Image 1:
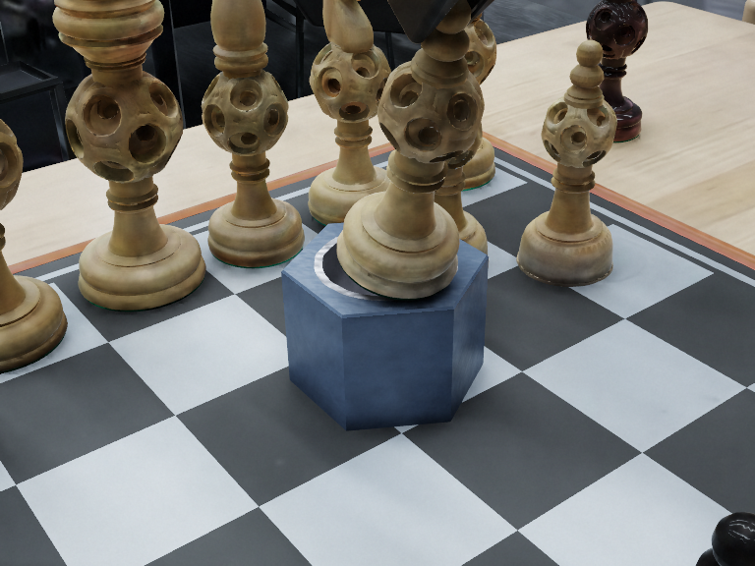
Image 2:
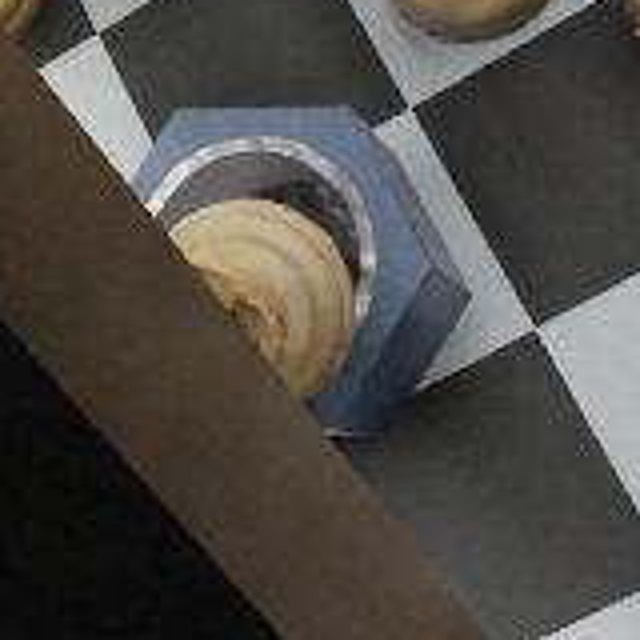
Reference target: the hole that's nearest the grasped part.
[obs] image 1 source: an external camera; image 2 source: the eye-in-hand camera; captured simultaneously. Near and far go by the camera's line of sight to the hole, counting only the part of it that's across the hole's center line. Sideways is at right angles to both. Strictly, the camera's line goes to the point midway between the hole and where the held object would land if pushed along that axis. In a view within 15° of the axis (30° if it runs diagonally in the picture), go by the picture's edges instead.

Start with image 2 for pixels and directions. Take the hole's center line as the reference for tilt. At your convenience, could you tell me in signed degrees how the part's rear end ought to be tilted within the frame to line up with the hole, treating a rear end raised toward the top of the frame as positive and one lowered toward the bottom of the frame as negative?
+10°

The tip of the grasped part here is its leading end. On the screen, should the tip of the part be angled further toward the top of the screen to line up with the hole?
No

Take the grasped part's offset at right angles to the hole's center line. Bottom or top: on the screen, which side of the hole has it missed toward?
bottom

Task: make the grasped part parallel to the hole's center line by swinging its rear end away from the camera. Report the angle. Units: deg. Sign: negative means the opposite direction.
12

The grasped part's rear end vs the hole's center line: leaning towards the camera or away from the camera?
Towards

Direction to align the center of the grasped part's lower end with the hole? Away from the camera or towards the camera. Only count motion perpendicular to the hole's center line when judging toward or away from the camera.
Away

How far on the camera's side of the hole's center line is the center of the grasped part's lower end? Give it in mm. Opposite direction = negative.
4.1
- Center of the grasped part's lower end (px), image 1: x=396, y=257
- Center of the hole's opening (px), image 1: x=385, y=262
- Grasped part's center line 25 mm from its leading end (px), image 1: x=414, y=173
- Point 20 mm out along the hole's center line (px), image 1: x=384, y=187
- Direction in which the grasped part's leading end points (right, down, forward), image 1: [-0.14, 0.70, 0.70]
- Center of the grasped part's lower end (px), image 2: x=249, y=307
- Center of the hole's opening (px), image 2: x=250, y=262
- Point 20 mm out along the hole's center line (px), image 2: x=204, y=239
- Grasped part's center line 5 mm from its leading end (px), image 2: x=242, y=312
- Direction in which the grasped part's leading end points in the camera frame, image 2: [0.23, -0.07, 0.97]
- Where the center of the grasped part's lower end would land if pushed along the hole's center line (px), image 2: x=260, y=311
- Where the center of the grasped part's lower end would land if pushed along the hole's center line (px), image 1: x=396, y=275
